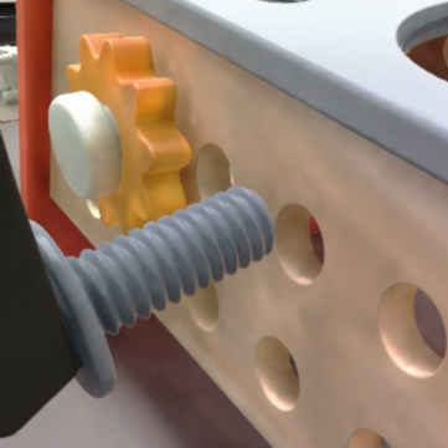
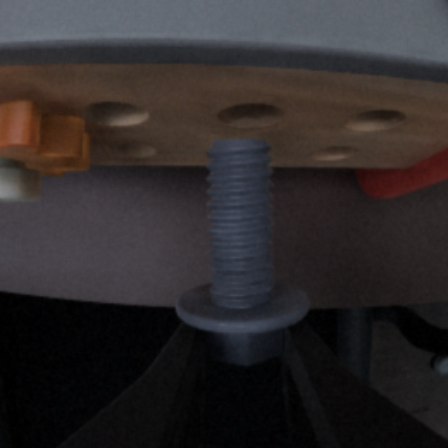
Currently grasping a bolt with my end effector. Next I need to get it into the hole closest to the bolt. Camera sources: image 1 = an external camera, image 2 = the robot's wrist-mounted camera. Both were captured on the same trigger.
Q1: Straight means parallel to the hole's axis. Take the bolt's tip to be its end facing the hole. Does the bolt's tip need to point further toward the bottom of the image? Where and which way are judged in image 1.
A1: Yes
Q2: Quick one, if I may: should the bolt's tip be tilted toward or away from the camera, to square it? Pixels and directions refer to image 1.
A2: Away
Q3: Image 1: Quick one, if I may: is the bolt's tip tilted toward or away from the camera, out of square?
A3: Toward
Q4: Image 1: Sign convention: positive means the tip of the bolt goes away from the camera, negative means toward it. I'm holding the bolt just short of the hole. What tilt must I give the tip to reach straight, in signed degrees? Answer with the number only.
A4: 7
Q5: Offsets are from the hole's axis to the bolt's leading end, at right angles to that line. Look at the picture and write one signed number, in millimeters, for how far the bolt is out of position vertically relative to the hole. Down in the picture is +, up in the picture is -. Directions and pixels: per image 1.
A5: -6.9 mm
